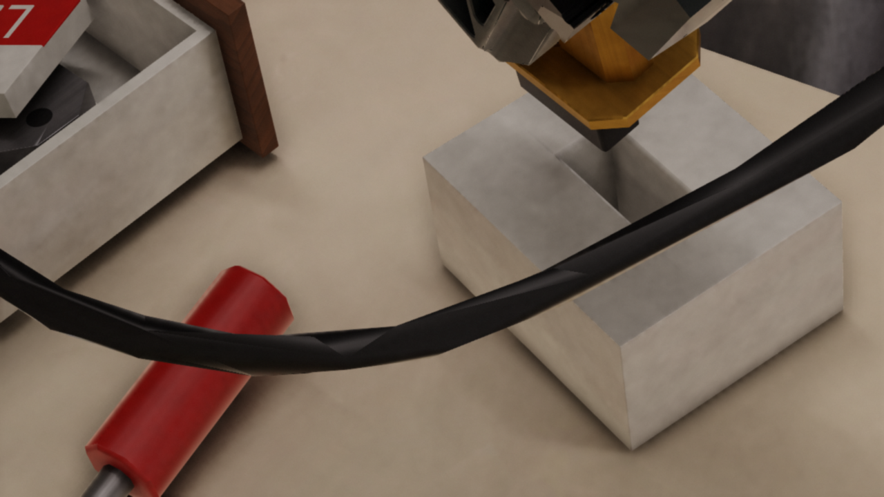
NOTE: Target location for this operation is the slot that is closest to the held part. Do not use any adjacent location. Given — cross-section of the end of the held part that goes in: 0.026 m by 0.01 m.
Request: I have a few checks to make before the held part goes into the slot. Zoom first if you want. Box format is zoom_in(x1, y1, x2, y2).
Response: zoom_in(360, 0, 790, 430)
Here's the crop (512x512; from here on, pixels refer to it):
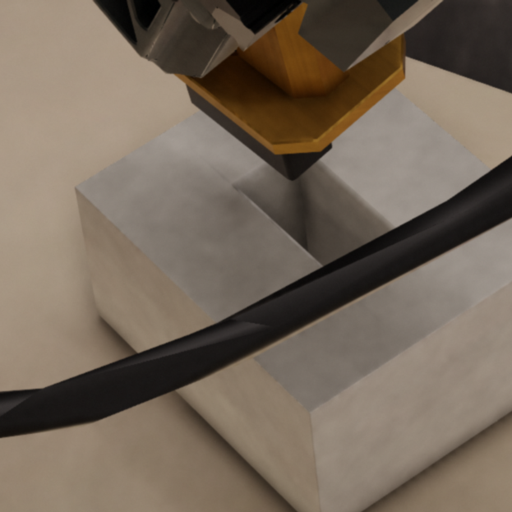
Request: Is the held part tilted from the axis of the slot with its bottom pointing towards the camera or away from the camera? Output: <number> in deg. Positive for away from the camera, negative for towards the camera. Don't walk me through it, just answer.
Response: 7
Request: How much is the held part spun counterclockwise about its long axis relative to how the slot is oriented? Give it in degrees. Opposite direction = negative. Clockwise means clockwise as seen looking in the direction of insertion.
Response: 4
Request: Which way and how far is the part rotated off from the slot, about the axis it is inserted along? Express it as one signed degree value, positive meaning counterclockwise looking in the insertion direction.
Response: +4°
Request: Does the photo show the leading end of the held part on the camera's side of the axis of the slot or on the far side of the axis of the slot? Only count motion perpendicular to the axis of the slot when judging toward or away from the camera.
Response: Far side
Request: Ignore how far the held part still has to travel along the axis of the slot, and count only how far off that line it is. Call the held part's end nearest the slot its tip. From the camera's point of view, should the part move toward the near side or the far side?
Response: Toward the near side.
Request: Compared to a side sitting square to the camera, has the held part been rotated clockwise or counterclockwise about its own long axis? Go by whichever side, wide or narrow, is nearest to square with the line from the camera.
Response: Counterclockwise
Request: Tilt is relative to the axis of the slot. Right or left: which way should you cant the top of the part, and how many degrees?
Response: Right, 6 degrees
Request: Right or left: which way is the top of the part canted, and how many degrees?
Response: Left, 6 degrees
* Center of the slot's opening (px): [319, 212]
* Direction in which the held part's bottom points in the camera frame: [0.21, 0.54, 0.82]
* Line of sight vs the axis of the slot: 42°
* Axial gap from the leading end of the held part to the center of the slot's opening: 18.7 mm
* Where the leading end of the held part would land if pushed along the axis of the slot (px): [270, 200]
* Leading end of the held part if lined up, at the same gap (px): [312, 137]
